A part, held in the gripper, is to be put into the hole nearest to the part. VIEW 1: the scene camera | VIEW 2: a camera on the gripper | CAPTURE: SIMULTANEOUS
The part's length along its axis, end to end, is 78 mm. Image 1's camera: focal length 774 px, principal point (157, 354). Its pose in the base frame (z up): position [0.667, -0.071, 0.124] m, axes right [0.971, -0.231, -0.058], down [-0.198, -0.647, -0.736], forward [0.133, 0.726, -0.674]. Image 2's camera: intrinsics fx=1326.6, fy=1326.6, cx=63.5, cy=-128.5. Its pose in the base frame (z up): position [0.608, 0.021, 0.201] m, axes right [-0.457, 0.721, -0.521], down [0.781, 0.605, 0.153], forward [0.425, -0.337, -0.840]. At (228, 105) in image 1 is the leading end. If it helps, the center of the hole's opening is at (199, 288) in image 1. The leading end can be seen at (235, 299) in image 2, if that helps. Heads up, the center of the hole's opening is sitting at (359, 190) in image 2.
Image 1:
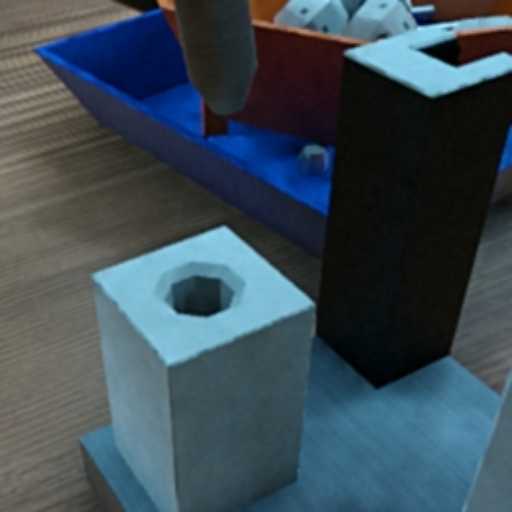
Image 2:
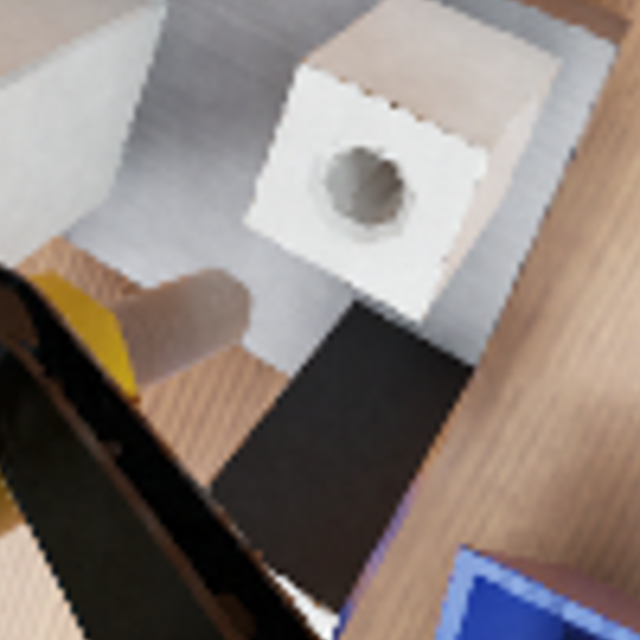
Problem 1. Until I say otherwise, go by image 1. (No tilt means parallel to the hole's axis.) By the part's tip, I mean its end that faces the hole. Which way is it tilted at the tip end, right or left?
right

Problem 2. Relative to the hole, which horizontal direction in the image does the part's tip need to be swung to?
Left

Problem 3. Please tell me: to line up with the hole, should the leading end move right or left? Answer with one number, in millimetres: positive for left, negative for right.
4.1

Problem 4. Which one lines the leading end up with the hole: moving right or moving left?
left

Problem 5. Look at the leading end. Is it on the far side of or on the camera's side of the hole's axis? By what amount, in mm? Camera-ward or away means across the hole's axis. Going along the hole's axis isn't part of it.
camera's side, 0.7 mm

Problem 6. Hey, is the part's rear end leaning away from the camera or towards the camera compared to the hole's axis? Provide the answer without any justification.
towards

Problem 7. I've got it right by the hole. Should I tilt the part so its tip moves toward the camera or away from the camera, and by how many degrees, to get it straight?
Tip toward the camera, 12°
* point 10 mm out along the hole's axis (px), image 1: (198, 230)
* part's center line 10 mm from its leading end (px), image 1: (216, 30)
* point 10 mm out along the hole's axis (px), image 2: (330, 222)
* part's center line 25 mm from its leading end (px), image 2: (116, 349)
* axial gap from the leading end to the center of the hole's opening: 28.2 mm
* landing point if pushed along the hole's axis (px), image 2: (331, 201)
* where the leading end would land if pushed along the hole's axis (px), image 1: (227, 290)

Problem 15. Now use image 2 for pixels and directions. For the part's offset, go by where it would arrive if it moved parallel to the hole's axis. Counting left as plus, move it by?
-3.5 mm

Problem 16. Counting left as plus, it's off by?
3.5 mm
